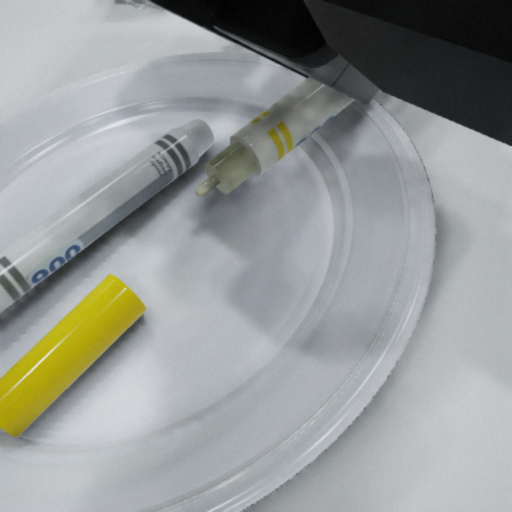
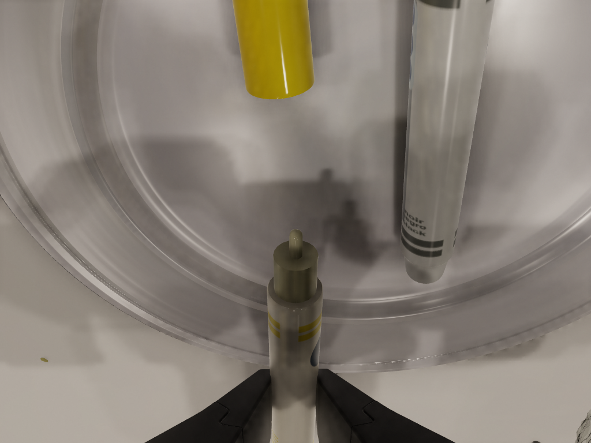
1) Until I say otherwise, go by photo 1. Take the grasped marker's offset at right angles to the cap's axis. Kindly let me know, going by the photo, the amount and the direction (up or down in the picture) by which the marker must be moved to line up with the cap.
Down, 6.5 mm
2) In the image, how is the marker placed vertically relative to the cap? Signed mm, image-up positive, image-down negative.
+6.5 mm
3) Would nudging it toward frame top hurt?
Yes
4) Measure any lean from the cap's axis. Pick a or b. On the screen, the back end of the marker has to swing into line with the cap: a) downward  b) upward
b
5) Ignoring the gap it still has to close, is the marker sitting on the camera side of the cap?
Yes
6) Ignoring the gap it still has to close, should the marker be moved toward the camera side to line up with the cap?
No
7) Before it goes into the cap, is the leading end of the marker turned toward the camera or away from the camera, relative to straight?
away
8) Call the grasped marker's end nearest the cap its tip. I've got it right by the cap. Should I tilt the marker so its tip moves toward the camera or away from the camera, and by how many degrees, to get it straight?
Tip toward the camera, 3.1°
